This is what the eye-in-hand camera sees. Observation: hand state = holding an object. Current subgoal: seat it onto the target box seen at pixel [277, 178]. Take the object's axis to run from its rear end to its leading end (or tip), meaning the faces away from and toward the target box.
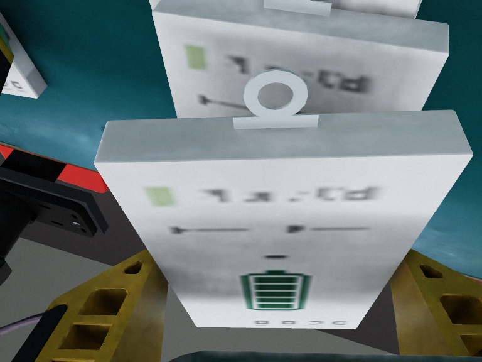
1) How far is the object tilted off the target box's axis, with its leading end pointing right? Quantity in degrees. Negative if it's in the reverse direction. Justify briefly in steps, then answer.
Leading end at x=274, y=244
10 mm back along its center line: x=275, y=270
If it were straight, that would be at x=268, y=269
The difference has a component of 7.2 px right
At about 2.87 px/mm, that's 7.2 / 2.87 = 2.5 mm
Its rear end leans asin(2.5 / 10) = 14° that way, so its leading end points left
Answer: -14
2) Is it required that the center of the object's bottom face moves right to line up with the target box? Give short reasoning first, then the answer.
Leading end at x=274, y=244, target box at x=277, y=178
Gap along the axis ≈ 27.0 mm
Pushed straight on, it lands at x=290, y=184
Its miss has a component of 14.0 px right
Scale that way ≈ 2.5 px/mm
Offset = 14.0 / 2.5 = 5.6 mm
Answer: no
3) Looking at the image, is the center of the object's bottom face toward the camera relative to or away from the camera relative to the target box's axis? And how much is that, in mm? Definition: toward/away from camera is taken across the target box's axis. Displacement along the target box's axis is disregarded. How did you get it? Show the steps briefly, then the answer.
Leading end at x=274, y=244, target box at x=277, y=178
Gap along the axis ≈ 27.0 mm
Pushed straight on, it lands at x=290, y=184
Its miss has a component of 3.4 px away from the camera
Scale that way ≈ 1.4 px/mm
Offset = 3.4 / 1.4 = 2.4 mm
Answer: away, 2.4 mm
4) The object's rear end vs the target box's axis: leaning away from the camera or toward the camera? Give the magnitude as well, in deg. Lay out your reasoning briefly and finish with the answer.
Leading end at x=274, y=244
10 mm back along its center line: x=275, y=270
If it were straight, that would be at x=268, y=269
The difference has a component of 0.4 px toward the camera
At about 1.05 px/mm, that's 0.4 / 1.05 = 0.4 mm
Its rear end leans asin(0.4 / 10) = 2° that way, so its leading end points away from the camera
Answer: toward, 2°
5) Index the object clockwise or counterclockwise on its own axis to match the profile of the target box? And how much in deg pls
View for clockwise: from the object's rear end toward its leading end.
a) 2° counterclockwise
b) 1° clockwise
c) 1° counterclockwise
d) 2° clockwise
d
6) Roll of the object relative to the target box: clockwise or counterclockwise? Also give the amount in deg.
counterclockwise, 2°
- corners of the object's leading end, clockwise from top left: x=106, y=119, x=455, y=108, x=352, y=302, x=198, y=301
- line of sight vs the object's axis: 64°
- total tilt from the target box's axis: 15°
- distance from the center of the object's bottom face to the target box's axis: 6.1 mm
